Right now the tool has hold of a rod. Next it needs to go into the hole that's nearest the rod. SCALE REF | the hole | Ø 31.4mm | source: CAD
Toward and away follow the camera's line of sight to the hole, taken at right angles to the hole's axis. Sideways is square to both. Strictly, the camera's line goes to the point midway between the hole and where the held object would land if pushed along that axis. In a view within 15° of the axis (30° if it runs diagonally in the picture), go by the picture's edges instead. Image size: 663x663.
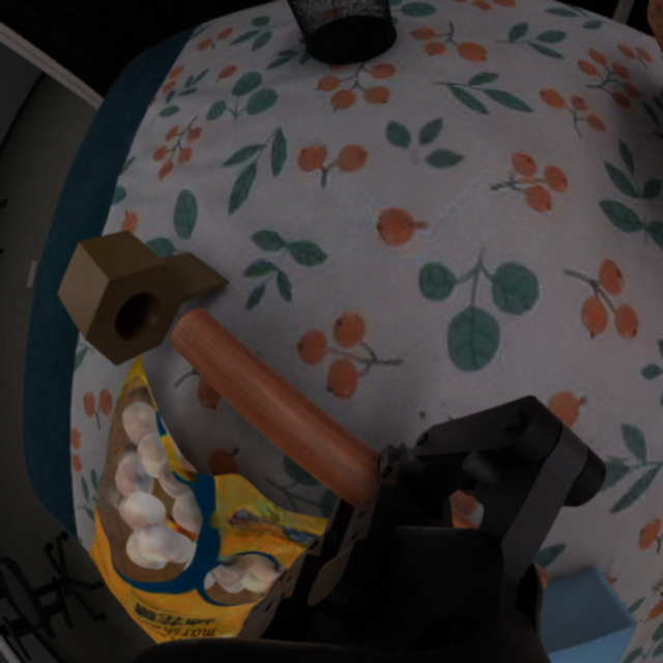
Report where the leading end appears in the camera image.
(189, 327)
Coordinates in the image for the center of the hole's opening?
(138, 317)
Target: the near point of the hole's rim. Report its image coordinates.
(124, 303)
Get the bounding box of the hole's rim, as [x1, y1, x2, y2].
[115, 292, 160, 340]
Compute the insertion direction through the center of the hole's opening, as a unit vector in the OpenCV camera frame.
[-0.79, -0.55, 0.27]
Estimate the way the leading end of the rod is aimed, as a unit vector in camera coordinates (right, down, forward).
[-0.78, -0.61, 0.15]
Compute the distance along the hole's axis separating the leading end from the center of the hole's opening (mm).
30.3 mm
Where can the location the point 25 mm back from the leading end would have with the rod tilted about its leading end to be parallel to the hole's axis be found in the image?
(219, 355)
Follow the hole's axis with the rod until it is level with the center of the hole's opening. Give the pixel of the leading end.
(158, 298)
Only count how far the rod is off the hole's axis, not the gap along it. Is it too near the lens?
No
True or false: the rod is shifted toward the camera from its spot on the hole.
False
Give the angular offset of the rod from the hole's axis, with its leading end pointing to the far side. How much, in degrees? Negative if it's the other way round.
-7
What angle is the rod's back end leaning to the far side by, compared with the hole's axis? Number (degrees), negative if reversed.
+7
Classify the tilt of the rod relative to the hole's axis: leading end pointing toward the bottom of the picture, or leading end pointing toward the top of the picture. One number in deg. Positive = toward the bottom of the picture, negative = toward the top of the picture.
-1
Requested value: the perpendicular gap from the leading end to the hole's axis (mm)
15.9 mm
